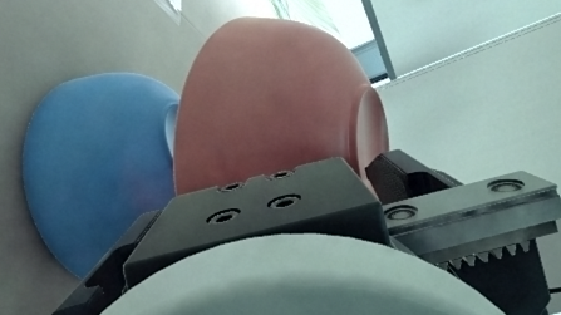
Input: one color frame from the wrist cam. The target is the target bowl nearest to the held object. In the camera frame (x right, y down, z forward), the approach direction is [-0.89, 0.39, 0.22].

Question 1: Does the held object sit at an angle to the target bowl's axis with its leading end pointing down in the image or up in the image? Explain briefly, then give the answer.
Leading end at [263, 143]
50 mm back along its center line: [357, 144]
If it were straight, that would be at [354, 108]
The difference has a component of 32.1 px down in the image
At about 2.17 px/mm, that's 32.1 / 2.17 = 14.8 mm
Its rear end leans asin(14.8 / 50) = 17° that way, so its leading end points up in the image
So: up
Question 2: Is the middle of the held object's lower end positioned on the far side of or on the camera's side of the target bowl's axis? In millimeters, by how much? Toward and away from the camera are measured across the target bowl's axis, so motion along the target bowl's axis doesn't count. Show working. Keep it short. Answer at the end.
Leading end at [263, 143], target bowl at [189, 142]
Gap along the axis ≈ 53.2 mm
Pushed straight on, it lands at [177, 177]
Its miss has a component of 23.2 px towards the camera
Scale that way ≈ 0.86 px/mm
Offset = 23.2 / 0.86 = 27.0 mm
So: camera's side, 27.0 mm
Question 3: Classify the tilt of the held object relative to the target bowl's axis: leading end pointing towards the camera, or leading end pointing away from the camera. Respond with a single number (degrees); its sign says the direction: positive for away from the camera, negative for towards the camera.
16
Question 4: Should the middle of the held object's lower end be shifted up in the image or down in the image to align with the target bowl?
up
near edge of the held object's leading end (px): [171, 171]
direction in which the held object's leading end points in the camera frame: [-0.86, 0.11, 0.50]
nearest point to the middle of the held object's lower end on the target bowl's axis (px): [266, 111]
